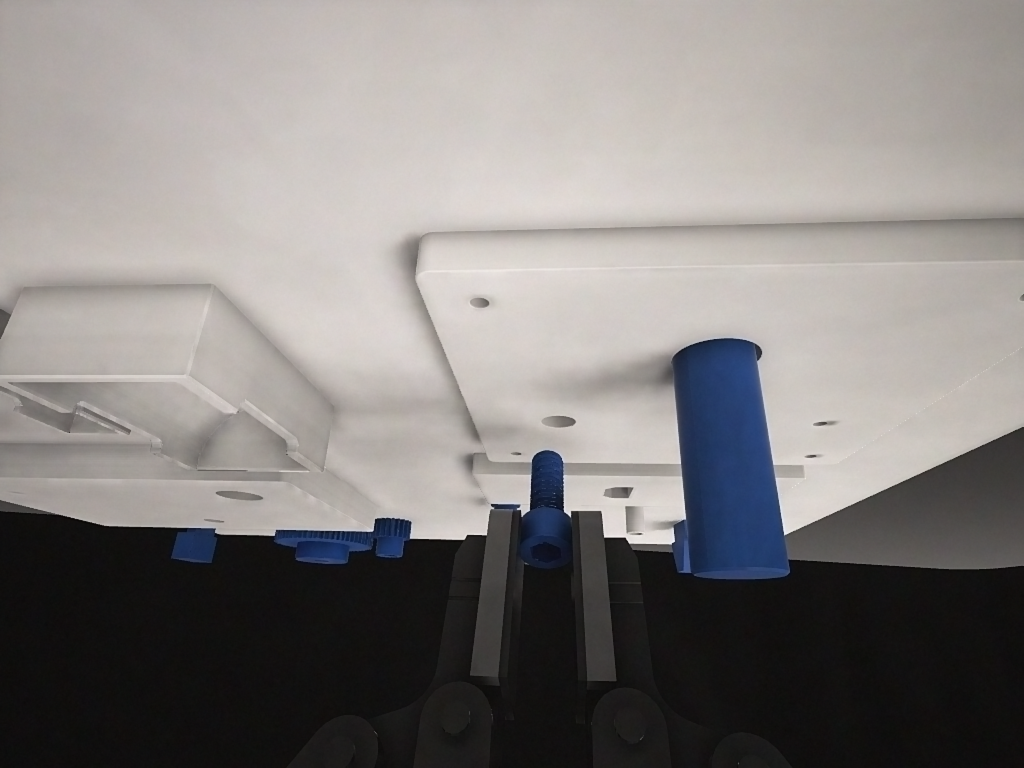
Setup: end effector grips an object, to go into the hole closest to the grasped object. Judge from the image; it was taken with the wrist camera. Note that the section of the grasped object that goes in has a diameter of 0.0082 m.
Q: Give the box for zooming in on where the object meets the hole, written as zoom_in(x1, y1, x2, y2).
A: zoom_in(420, 380, 670, 630)
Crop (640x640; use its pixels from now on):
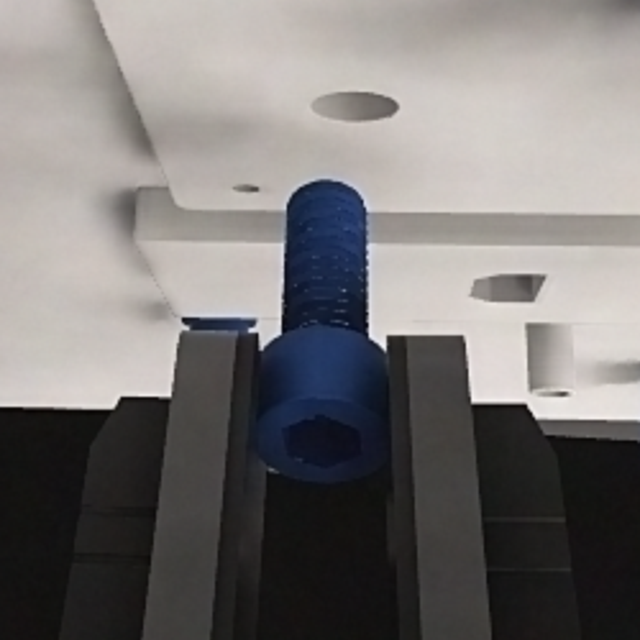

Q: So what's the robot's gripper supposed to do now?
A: Tilt the object's back end 27.2° to the far side, pivoting on its leading end. Shift the object 2.8 mm right and 1.7 mm to the near side. Then guide it straight in.
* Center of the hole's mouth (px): x=354, y=108
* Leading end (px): x=326, y=208
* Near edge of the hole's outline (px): x=354, y=92
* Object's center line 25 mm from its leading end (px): x=323, y=411
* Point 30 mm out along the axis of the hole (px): x=354, y=400
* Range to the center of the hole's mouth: 15.4 cm
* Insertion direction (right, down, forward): [0.03, -0.91, 0.40]
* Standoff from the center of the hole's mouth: 10.4 mm
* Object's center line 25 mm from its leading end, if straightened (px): x=324, y=459
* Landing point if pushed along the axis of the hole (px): x=327, y=113
